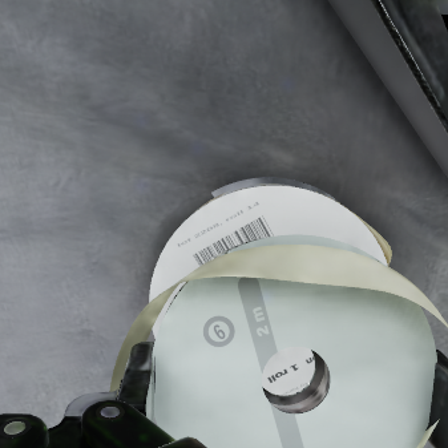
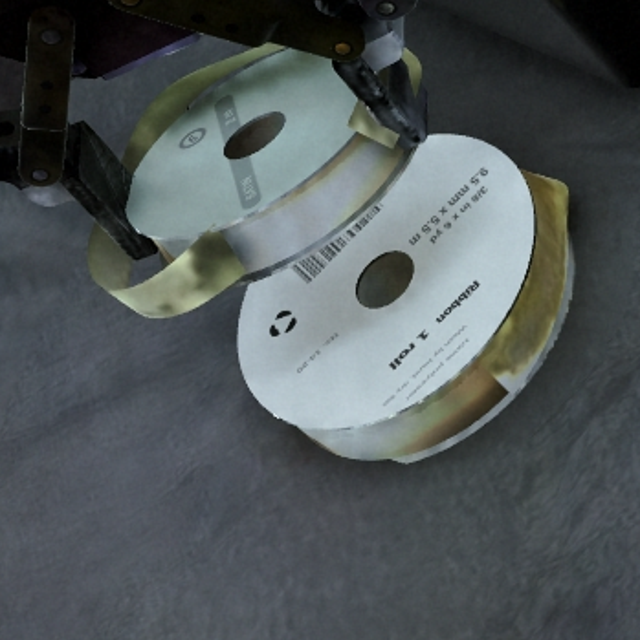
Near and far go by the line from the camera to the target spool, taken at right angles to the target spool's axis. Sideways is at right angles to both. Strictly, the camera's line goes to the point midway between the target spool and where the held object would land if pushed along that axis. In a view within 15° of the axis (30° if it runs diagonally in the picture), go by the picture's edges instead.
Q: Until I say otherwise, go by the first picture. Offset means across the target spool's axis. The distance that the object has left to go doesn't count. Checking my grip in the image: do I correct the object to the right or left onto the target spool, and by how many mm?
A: Right, 1 mm

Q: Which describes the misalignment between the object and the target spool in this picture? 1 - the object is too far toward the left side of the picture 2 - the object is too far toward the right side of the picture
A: 1

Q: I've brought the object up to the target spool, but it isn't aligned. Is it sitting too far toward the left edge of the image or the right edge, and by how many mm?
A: The left edge, 1 mm

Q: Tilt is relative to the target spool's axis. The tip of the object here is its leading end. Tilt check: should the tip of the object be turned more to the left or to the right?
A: right

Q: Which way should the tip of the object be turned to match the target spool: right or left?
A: Right

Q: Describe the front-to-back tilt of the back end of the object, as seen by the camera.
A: Leaning toward the camera

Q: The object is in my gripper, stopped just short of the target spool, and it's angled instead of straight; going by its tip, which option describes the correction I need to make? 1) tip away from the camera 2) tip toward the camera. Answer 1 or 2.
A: 2

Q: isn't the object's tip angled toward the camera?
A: no
